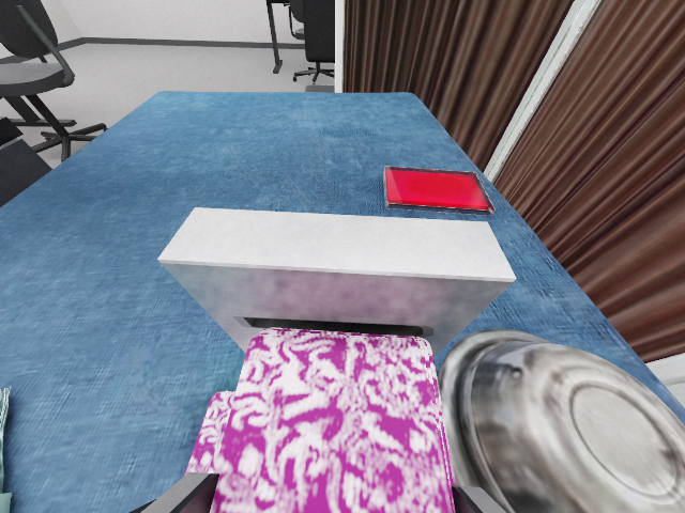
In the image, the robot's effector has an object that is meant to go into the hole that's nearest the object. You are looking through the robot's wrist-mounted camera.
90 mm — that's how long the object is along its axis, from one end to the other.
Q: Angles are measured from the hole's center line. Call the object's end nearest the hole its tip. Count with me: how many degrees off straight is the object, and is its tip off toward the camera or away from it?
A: 2 degrees, toward the camera.

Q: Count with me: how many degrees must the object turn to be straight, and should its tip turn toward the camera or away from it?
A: 2 degrees, away from the camera.

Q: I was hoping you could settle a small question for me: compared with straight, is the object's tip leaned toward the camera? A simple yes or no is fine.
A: Yes

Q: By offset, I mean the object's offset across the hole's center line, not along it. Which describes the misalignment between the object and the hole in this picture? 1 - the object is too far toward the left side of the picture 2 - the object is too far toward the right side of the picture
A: 2
